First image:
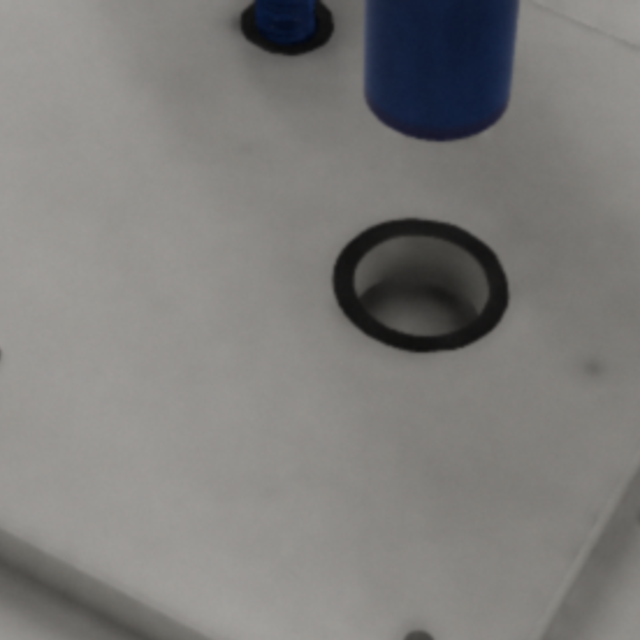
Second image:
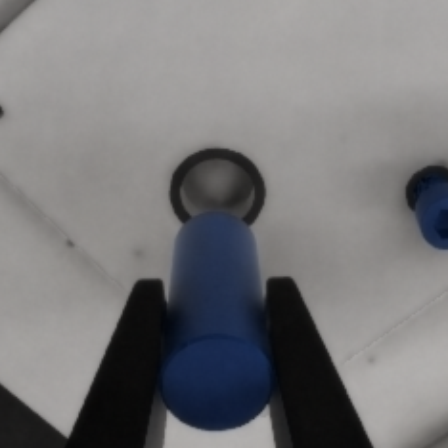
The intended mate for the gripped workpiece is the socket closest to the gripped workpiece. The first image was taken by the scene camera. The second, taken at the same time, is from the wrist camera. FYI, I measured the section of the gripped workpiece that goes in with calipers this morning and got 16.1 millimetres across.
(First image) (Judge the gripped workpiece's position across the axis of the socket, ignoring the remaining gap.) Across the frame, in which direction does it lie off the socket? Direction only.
left
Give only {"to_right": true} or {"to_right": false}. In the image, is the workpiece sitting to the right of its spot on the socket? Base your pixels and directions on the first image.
{"to_right": false}
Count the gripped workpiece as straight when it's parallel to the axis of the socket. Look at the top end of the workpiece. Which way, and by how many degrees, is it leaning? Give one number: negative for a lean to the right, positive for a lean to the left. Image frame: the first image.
+4°
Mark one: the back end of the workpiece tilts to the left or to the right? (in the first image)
left
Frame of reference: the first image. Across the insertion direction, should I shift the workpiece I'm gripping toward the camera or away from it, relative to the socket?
I should shift it away from the camera.
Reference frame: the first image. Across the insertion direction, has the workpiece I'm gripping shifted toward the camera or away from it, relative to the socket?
It has shifted toward the camera.
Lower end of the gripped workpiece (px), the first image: (436, 92)
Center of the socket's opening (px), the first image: (421, 283)
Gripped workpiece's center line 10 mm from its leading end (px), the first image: (440, 20)
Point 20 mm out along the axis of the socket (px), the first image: (438, 168)
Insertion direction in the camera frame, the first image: [-0.11, 0.60, 0.79]
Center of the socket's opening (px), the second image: (217, 193)
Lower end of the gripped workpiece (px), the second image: (215, 249)
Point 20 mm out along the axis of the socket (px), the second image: (216, 230)
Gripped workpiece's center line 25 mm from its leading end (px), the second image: (217, 305)
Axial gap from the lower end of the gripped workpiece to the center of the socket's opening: 32.2 mm
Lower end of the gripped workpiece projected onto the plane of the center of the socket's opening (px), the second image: (216, 187)
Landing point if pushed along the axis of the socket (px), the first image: (410, 286)
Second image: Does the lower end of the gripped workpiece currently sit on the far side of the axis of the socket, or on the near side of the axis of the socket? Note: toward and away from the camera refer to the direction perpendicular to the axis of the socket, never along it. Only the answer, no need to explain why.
Near side
